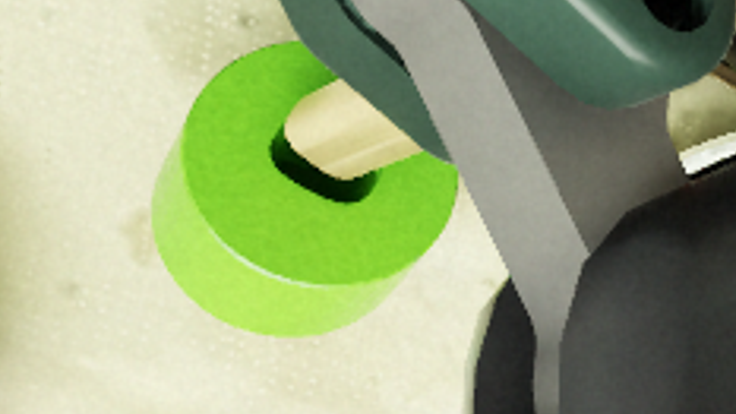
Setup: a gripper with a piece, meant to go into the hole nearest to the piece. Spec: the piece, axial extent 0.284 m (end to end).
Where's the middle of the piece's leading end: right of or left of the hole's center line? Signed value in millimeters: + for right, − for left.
-2.0
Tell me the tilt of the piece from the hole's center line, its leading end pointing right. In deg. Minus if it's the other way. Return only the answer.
-15
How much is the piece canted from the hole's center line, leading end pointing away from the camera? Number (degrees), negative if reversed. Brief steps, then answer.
Leading end at x=331, y=136
20 mm back along its center line: x=369, y=119
If it were straight, that would be at x=358, y=95
The difference has a component of 13.0 px toward the camera
At about 3.88 px/mm, that's 13.0 / 3.88 = 3.4 mm
Its back end leans asin(3.4 / 20) = 10° that way, so its leading end points away from the camera
Answer: 10
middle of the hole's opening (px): x=327, y=157
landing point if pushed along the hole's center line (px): x=323, y=147
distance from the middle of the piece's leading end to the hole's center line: 2.6 mm
